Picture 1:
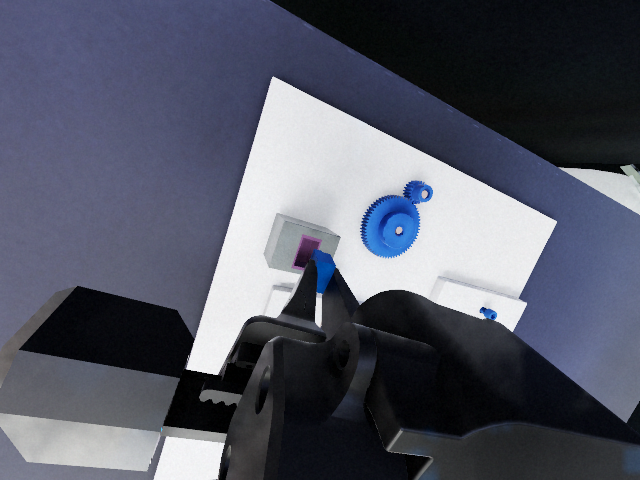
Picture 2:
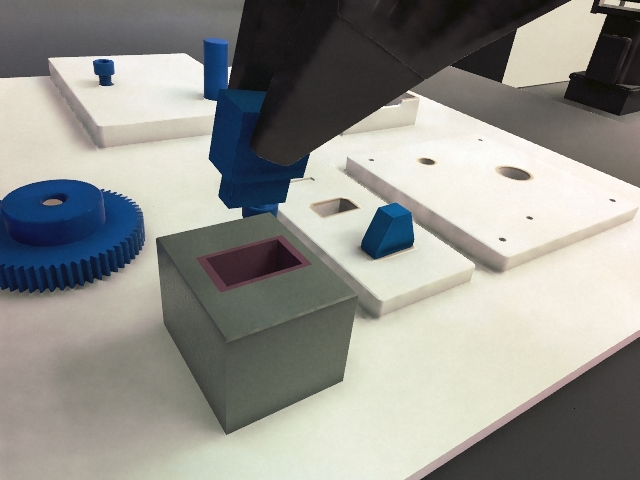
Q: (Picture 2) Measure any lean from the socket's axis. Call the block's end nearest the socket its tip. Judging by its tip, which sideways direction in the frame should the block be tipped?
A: Right
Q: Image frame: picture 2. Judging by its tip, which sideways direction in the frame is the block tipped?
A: Left
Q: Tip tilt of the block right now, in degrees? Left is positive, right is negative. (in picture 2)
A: +10°
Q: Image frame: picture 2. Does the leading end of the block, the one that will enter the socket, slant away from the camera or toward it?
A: away
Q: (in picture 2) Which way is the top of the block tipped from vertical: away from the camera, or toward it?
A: toward
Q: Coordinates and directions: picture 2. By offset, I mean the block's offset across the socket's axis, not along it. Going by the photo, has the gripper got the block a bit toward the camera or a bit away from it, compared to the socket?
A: A bit toward the camera, 1 mm.
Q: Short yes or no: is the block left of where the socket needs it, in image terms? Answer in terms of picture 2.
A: Yes
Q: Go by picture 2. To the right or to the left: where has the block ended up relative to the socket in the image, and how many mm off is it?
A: To the left, 1 mm
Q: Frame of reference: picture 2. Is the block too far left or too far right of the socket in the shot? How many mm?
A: Left, 1 mm
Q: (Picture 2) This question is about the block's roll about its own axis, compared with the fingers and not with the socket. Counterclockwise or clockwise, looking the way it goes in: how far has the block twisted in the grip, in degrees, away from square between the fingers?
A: counterclockwise, 5 degrees
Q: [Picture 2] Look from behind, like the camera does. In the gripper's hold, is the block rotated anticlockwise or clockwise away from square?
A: It's rotated anticlockwise by 5 degrees.
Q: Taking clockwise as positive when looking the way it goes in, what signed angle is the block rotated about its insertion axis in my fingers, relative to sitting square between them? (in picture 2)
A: -5°
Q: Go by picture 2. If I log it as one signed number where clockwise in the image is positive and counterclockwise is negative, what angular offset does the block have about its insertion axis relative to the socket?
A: -2°
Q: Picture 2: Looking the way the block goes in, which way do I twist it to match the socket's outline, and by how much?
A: Clockwise, 2°
